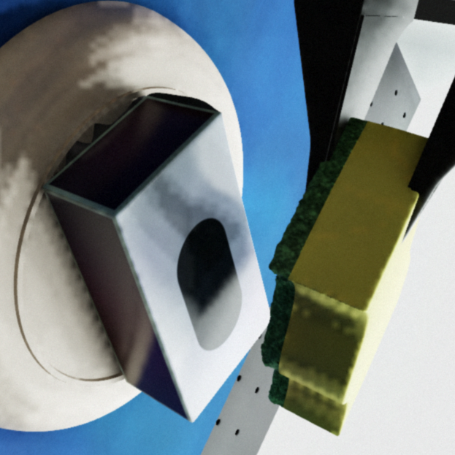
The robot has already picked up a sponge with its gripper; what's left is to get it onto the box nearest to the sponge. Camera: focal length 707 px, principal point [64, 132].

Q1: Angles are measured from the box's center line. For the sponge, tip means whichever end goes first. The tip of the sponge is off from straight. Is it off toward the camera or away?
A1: toward
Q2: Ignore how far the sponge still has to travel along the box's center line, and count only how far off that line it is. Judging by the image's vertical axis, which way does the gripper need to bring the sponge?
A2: Down
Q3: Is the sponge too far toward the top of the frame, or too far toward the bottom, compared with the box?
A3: Too far toward the top
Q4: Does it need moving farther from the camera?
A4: No.
